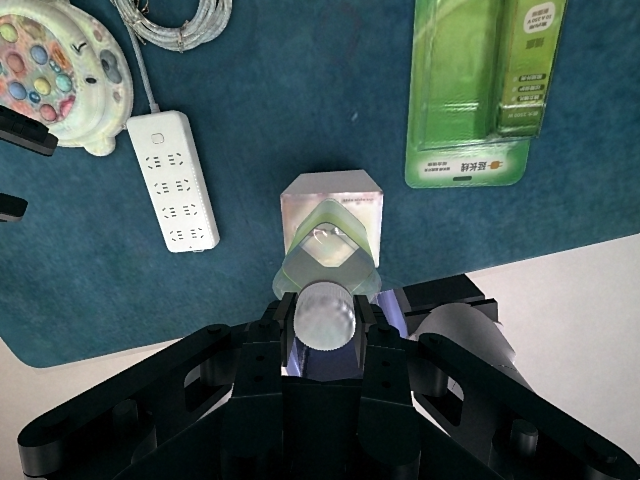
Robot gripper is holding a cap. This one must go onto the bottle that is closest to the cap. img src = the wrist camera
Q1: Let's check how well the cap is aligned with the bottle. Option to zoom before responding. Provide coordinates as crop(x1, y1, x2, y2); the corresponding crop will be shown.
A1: crop(270, 240, 390, 360)
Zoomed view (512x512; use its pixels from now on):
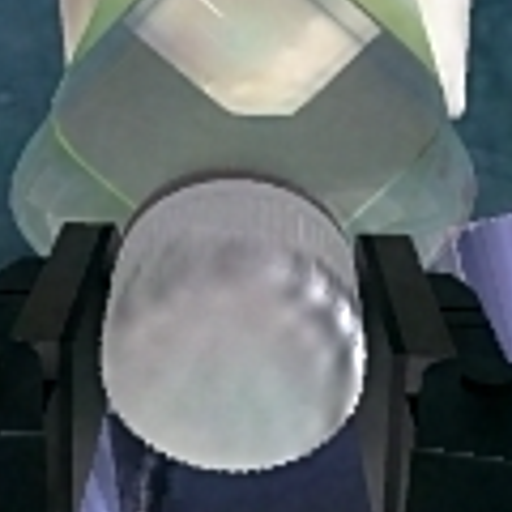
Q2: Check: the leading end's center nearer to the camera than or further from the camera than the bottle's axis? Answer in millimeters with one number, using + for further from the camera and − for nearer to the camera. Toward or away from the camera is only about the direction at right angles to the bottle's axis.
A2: -0.5
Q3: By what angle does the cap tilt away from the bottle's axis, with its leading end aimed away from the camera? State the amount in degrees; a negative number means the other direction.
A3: -1.6
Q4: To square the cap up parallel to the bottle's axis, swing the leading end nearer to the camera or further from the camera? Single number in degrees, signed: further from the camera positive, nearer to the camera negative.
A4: 1.6
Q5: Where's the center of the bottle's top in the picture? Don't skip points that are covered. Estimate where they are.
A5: (232, 275)
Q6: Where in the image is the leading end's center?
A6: (235, 284)
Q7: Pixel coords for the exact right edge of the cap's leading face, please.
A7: (356, 294)
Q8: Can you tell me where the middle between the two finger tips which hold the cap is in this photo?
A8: (233, 318)
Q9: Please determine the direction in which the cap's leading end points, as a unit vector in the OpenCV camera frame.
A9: [0.04, -0.36, 0.93]
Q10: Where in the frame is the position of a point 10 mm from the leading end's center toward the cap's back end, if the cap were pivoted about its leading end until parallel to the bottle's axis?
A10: (231, 329)
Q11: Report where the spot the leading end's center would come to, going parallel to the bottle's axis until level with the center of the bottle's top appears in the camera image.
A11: (236, 273)
